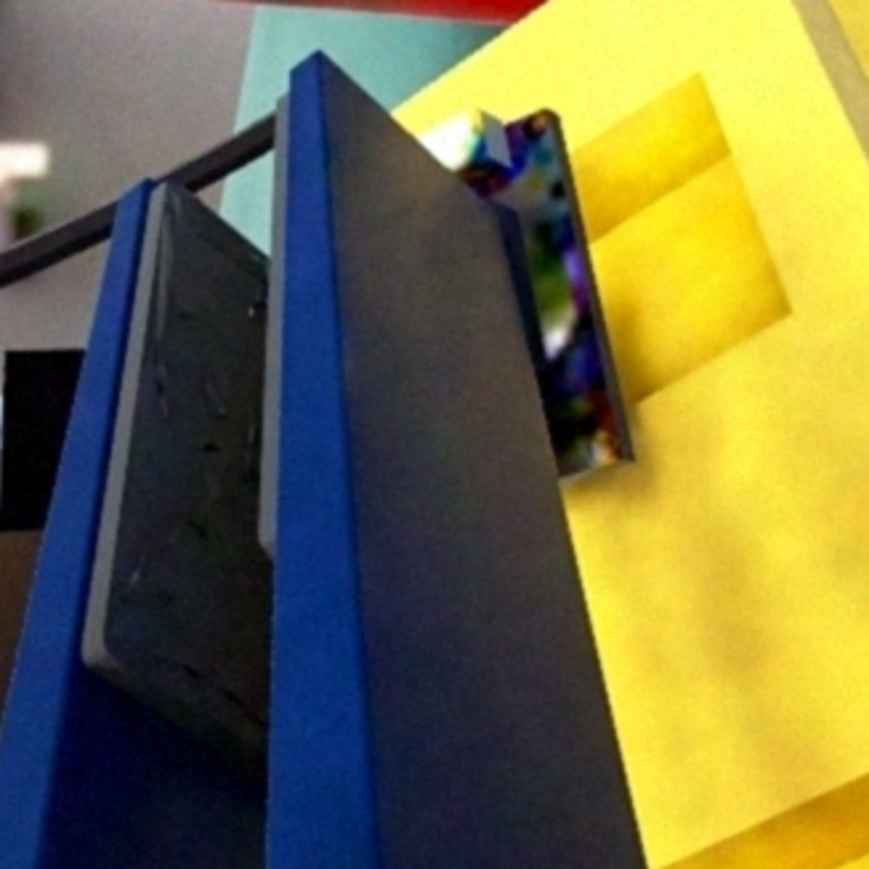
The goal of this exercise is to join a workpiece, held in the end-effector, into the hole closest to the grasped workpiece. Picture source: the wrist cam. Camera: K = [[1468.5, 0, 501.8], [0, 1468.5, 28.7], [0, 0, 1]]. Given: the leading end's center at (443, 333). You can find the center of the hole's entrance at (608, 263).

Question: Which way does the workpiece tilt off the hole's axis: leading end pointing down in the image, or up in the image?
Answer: Up
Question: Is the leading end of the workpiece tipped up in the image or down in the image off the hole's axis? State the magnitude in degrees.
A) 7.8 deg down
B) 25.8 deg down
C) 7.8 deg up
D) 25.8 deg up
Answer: C
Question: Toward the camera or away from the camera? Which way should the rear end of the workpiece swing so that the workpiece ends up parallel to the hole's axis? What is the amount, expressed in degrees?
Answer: Away, 16.6 deg
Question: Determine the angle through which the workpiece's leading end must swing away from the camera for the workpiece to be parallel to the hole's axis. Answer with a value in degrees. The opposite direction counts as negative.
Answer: -16.6
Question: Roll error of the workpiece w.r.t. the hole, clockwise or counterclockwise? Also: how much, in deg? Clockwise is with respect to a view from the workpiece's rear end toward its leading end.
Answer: Clockwise, 10.5 deg
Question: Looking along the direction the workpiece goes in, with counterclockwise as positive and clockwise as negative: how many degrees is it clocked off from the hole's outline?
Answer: -10.5°
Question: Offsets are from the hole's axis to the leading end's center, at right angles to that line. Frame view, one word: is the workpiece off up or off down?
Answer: down
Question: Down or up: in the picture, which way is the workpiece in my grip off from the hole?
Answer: down
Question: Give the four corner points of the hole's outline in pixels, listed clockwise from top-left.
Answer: (462, 224), (699, 67), (792, 312), (506, 480)
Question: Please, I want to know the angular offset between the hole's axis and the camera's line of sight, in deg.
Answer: 45.9 deg
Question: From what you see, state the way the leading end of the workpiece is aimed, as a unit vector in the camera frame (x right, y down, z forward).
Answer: [0.51, 0.33, 0.79]
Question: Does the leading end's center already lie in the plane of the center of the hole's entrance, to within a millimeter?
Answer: No
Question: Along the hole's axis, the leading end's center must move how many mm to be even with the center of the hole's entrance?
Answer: 17.7 mm
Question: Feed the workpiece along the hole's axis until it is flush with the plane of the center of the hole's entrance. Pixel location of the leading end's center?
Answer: (541, 398)
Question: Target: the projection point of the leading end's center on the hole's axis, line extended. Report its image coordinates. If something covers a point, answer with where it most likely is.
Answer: (517, 192)
